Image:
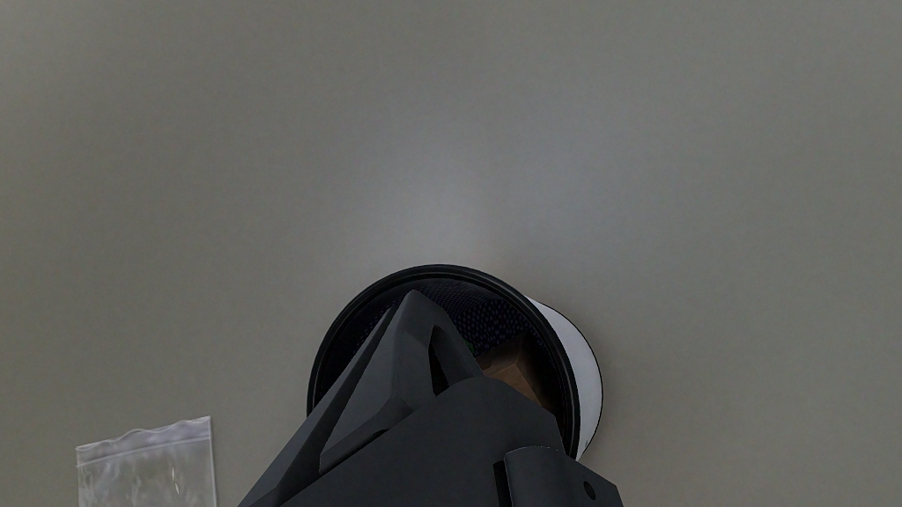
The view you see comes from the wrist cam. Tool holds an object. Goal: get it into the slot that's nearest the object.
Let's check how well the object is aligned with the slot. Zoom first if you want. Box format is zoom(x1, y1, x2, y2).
zoom(430, 310, 530, 410)
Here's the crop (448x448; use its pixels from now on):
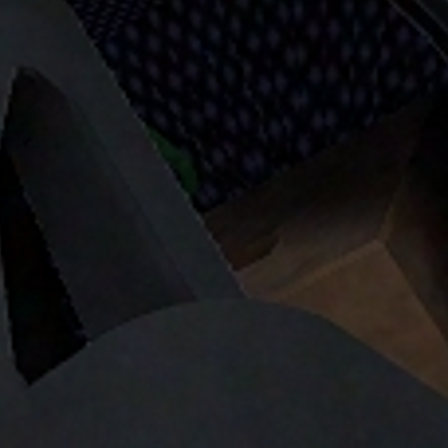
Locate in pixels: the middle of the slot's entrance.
(216, 272)
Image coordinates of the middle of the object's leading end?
(181, 205)
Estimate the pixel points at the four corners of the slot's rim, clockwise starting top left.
(162, 290), (287, 225), (273, 252), (145, 319)
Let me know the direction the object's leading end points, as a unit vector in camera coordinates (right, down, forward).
[0.70, 0.63, 0.34]
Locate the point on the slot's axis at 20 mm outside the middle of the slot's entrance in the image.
(74, 50)
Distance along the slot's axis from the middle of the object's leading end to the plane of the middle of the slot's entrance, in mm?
6.5 mm
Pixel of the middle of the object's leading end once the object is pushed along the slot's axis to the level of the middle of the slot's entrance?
(229, 279)
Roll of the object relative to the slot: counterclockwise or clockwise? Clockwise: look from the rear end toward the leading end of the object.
clockwise
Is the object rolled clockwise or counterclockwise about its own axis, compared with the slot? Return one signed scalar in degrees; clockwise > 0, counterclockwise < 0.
+11
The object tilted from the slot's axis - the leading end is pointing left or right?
right
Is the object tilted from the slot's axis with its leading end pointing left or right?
right
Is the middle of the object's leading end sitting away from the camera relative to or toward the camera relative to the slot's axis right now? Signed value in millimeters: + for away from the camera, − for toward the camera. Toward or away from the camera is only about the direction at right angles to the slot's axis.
-4.0
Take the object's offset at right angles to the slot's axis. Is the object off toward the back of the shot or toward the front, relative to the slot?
Toward the front
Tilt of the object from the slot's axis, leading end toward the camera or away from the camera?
away
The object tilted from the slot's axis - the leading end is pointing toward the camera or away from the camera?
away
